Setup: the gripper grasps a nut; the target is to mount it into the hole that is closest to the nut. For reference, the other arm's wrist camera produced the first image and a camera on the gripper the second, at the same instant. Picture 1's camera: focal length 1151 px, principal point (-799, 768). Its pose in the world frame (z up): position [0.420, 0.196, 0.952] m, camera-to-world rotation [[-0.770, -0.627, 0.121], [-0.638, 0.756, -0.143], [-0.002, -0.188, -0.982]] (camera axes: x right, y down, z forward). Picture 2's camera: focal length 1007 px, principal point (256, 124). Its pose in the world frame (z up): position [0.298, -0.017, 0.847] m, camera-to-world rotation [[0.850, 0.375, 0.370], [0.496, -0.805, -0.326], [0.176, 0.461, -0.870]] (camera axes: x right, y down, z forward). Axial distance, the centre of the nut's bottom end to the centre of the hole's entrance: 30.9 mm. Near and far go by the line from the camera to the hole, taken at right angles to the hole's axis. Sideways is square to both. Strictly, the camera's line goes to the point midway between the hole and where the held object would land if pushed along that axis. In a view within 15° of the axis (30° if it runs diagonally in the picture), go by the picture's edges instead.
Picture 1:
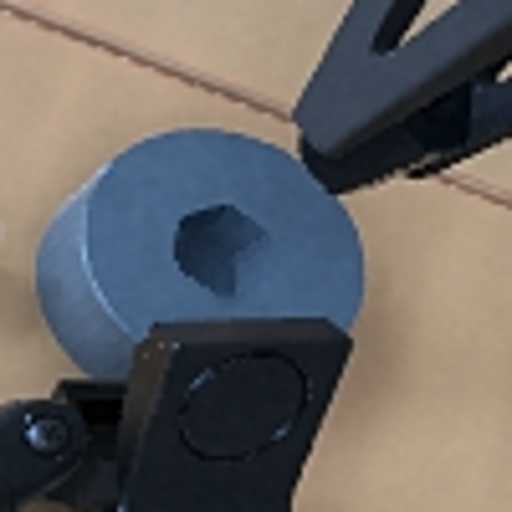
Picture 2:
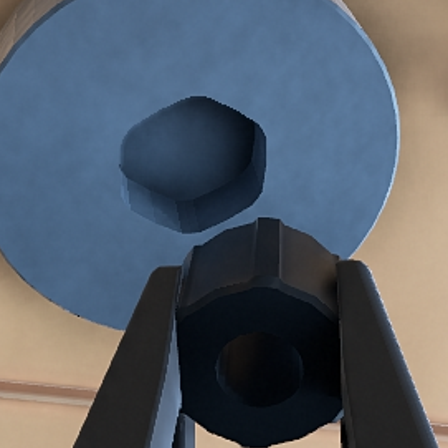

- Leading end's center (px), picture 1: (336, 146)
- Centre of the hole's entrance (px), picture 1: (224, 250)
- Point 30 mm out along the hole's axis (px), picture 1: (356, 155)
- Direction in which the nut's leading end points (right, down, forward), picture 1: [-0.18, 0.03, 0.98]
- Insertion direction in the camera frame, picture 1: [0.00, 0.19, 0.98]
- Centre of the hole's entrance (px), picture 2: (193, 167)
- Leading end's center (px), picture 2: (263, 294)
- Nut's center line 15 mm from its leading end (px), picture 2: (259, 366)
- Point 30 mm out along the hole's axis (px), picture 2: (224, 291)
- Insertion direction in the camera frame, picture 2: [-0.18, -0.46, 0.87]
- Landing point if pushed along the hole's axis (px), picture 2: (225, 167)
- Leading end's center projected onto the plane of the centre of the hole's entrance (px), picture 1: (203, 245)

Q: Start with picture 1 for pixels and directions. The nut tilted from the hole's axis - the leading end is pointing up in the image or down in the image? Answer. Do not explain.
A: Up

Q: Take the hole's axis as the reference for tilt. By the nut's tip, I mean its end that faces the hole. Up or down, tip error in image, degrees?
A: Up 14°

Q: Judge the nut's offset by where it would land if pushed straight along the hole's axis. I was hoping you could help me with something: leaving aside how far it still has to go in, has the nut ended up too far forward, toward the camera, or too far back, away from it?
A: forward

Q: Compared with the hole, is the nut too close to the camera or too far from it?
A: Too close
